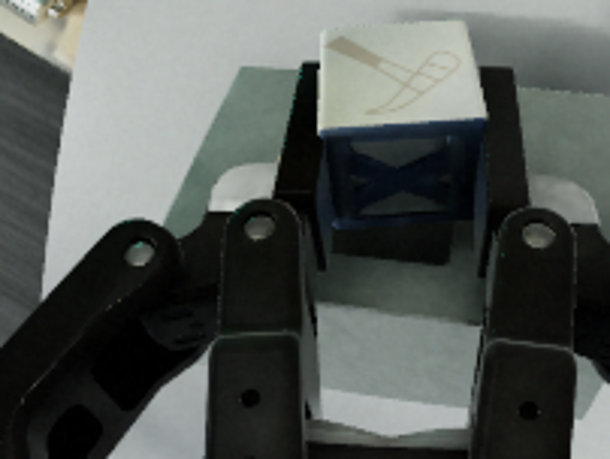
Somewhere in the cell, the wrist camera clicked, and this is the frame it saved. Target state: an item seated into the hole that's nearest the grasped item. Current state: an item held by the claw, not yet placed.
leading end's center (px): (401, 172)
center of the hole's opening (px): (383, 196)
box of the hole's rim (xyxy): [293, 137, 464, 267]
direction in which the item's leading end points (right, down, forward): [0.05, 0.69, 0.72]
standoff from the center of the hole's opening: 1.9 mm
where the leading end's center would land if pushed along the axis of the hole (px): (401, 177)
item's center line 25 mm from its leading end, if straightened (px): (397, 84)
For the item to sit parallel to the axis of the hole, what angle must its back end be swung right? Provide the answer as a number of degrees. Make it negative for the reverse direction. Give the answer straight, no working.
-1
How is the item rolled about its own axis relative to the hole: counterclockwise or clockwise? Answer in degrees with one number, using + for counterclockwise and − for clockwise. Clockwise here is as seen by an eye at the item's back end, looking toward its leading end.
13
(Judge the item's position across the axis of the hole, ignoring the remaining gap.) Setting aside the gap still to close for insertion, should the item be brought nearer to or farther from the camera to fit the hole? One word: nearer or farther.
nearer
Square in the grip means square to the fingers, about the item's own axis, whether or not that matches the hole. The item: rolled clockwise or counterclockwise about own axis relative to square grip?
counterclockwise
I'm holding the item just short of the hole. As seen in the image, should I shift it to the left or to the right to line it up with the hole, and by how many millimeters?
To the left, 4.2 mm
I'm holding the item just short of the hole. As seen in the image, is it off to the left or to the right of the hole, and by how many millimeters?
To the right, 4.2 mm
